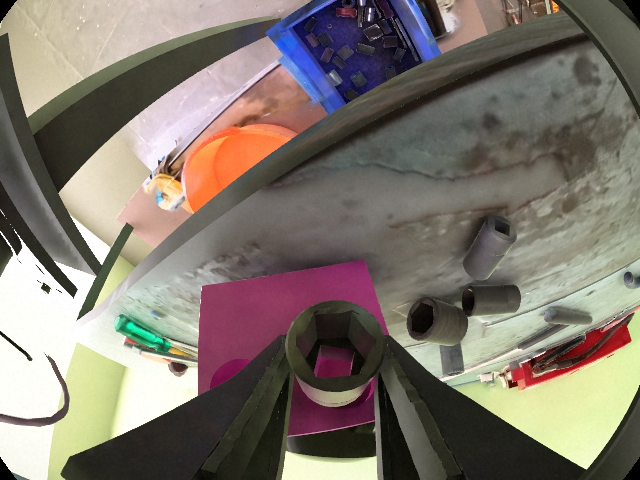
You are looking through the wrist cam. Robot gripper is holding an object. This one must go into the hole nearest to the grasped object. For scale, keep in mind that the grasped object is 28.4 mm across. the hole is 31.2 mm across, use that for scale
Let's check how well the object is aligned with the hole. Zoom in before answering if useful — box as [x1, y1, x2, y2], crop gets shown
[240, 310, 390, 460]
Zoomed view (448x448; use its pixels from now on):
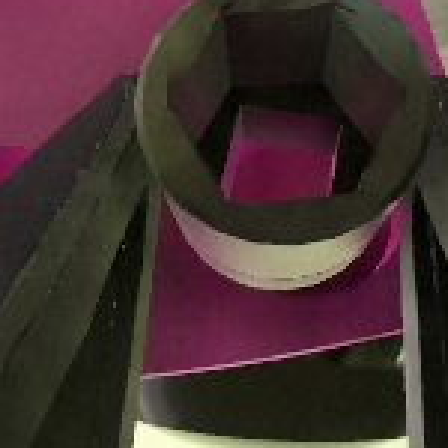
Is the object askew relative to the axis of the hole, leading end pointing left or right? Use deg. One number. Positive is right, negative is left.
-1
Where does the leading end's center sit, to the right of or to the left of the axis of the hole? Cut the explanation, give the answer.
left
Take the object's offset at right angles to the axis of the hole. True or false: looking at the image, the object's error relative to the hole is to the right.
False
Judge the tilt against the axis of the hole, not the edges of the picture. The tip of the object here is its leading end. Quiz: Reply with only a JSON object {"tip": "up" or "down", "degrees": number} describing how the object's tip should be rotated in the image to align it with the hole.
{"tip": "up", "degrees": 2}
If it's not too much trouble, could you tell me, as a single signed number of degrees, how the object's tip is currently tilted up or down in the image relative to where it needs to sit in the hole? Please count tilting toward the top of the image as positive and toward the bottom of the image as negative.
-2°
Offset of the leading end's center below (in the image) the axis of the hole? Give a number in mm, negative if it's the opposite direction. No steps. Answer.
1.4
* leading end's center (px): (279, 189)
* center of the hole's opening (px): (307, 196)
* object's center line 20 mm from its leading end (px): (282, 149)
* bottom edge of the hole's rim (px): (310, 296)
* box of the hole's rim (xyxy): [203, 101, 410, 296]
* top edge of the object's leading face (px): (277, 94)
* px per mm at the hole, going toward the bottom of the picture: 6.2
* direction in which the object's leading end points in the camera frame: [0.03, 0.67, 0.74]
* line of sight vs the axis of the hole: 11°
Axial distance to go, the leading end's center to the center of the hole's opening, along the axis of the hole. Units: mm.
Hard to tell from nearly end-on: about 4 to 17 mm. A side view would help.
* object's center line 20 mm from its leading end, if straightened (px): (278, 154)
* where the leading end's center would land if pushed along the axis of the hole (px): (279, 206)
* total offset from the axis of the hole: 4.5 mm
